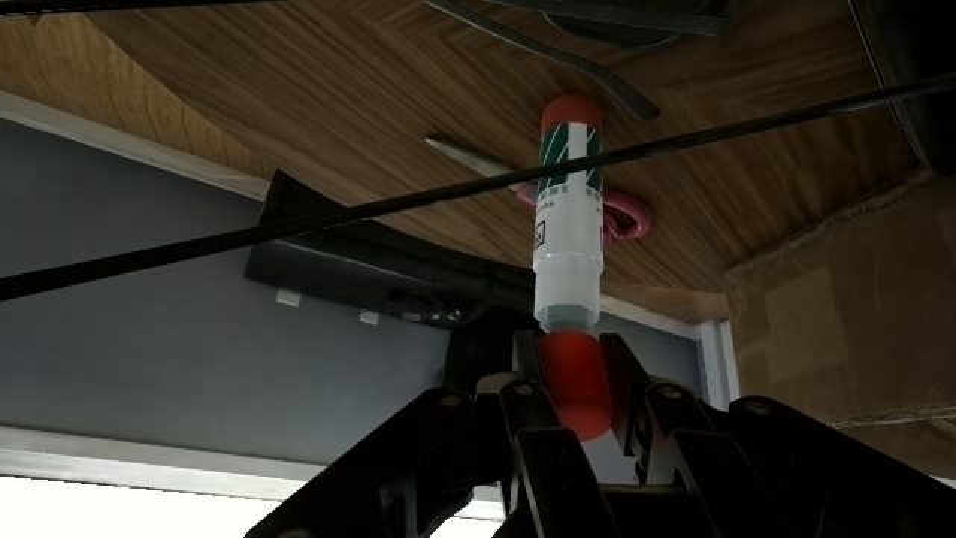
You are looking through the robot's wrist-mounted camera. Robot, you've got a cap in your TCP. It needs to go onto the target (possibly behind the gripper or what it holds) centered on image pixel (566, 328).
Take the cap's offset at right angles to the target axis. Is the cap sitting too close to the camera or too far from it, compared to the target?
Too close

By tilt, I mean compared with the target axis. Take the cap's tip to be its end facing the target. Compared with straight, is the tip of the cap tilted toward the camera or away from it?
The tip is tilted 19° away from the camera.

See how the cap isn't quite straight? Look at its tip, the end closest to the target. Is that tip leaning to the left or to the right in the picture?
Left

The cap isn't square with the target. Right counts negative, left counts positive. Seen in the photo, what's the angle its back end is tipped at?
-8°
